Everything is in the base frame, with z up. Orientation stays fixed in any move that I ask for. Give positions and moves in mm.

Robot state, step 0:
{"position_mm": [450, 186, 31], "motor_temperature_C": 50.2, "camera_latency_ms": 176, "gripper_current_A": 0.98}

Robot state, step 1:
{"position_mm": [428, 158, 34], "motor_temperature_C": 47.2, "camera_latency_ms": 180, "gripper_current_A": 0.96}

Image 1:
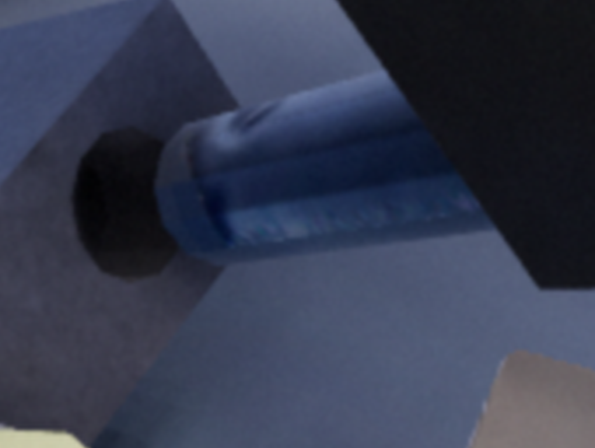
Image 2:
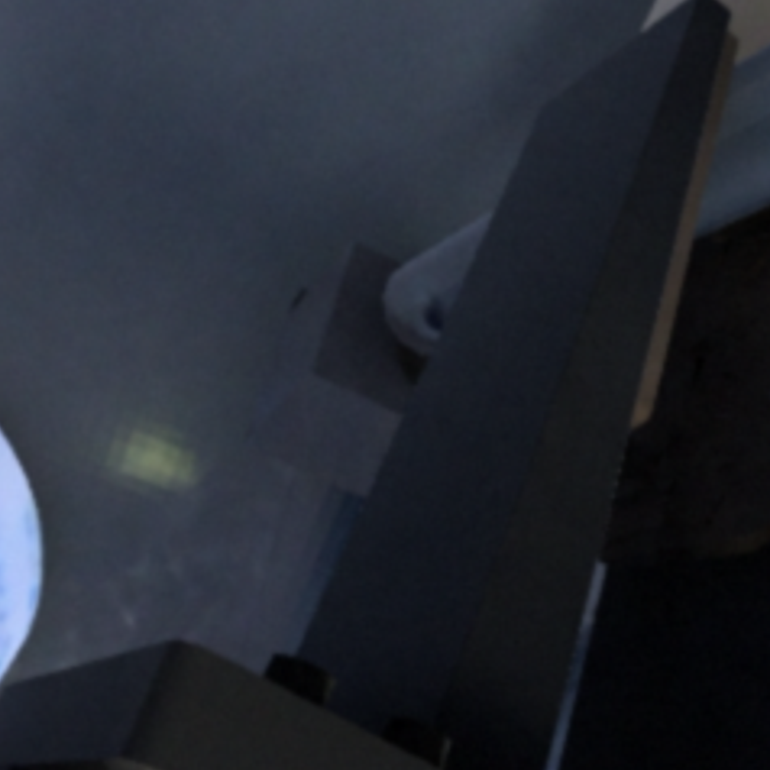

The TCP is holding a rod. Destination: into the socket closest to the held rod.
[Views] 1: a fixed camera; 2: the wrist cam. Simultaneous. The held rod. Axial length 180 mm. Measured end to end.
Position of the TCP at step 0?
[450, 186, 31]

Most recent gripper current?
0.96 A
